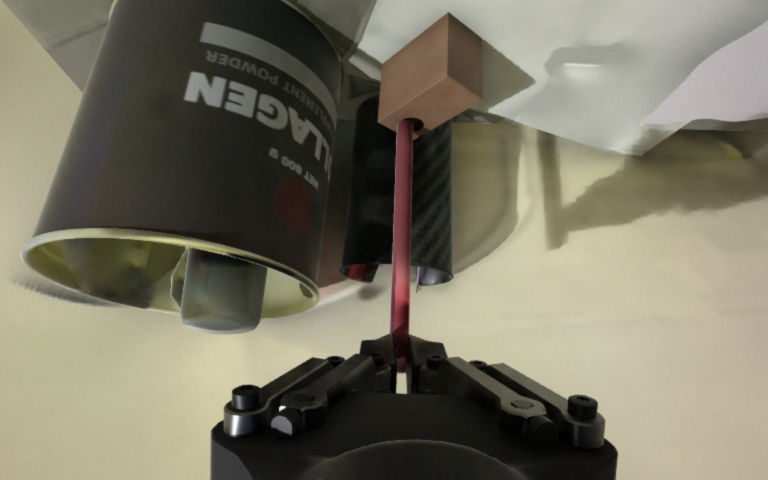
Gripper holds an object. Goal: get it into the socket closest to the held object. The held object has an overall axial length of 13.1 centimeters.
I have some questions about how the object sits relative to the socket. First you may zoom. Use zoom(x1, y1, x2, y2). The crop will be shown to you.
zoom(360, 90, 460, 190)
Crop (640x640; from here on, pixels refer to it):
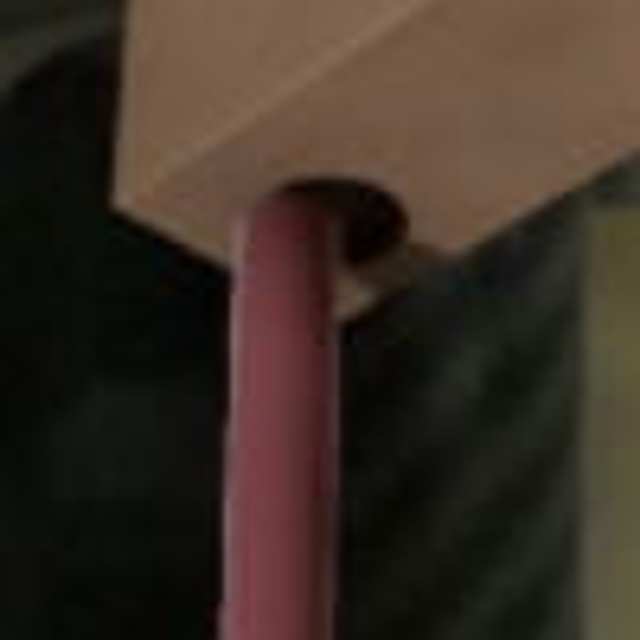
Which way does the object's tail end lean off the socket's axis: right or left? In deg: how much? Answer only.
right, 1°
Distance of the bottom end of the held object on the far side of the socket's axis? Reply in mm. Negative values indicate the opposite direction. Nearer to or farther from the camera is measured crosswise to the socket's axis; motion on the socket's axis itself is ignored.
-2.2
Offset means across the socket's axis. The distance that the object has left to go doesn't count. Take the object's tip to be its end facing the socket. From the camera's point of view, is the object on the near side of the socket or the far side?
The near side.
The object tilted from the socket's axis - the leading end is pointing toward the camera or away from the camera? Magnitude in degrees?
0°
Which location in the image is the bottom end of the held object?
(288, 217)
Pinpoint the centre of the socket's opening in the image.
(332, 222)
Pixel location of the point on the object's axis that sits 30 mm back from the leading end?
(280, 528)
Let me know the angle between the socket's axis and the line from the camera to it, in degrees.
55°
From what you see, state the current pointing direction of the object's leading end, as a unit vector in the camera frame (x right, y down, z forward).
[0.04, -0.92, 0.38]
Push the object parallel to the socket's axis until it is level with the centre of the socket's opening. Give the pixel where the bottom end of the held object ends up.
(289, 205)
